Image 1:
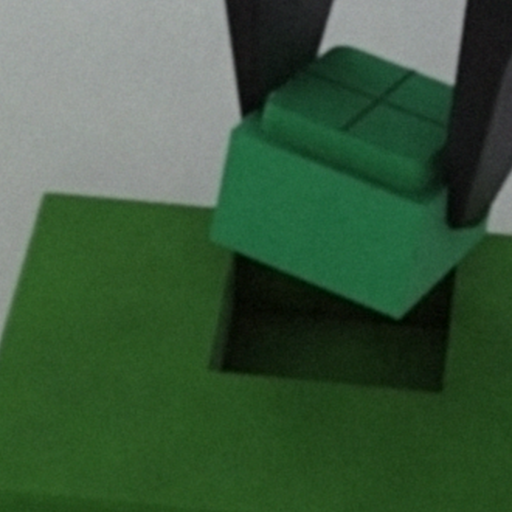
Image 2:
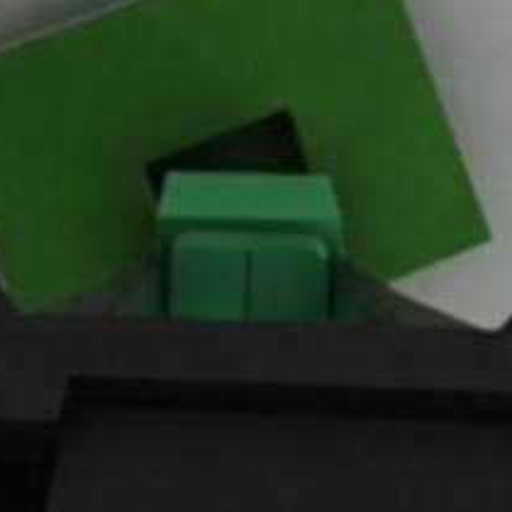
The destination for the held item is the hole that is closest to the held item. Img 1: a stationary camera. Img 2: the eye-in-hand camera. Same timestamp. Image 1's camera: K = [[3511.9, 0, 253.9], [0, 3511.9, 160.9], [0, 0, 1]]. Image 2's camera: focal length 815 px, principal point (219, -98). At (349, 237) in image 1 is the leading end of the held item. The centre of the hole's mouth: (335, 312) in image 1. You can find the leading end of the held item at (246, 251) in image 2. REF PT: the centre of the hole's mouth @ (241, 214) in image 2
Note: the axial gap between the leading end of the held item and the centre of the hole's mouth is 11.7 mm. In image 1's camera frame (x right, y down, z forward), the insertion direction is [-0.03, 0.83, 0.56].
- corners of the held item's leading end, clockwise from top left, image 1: (208, 240), (302, 161), (485, 235), (398, 320)
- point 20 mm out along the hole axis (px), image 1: (341, 204)
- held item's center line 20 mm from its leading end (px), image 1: (374, 123)
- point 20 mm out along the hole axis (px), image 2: (250, 248)
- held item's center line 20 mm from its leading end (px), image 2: (247, 309)
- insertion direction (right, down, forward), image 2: [-0.06, 0.06, 1.00]
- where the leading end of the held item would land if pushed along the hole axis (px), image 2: (241, 231)
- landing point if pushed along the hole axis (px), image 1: (345, 300)

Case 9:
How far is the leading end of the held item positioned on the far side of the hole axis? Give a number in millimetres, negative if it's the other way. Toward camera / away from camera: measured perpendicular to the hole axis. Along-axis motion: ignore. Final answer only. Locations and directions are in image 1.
3.2

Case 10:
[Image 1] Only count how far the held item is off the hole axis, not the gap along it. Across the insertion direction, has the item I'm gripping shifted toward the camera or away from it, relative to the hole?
It has shifted away from the camera.

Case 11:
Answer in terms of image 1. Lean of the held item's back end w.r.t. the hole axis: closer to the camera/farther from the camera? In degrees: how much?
farther, 5°

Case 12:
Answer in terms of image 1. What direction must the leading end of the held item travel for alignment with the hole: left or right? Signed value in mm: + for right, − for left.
-1.4

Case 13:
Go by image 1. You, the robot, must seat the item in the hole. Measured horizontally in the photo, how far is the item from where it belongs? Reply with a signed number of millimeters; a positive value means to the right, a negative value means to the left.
+1.4 mm

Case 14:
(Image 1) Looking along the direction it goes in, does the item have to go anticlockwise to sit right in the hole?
Yes

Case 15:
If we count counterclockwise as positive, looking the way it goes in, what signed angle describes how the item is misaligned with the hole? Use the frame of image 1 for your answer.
-21°

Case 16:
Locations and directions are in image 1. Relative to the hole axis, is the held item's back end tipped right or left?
right

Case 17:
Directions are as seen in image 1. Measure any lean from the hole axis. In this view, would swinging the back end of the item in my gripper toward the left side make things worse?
No

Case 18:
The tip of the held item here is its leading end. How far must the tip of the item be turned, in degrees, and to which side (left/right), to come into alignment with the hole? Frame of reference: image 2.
7 degrees, left

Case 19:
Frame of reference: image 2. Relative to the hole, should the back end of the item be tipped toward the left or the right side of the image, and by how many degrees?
Toward the right side, 7 degrees

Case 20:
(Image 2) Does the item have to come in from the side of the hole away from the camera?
Yes
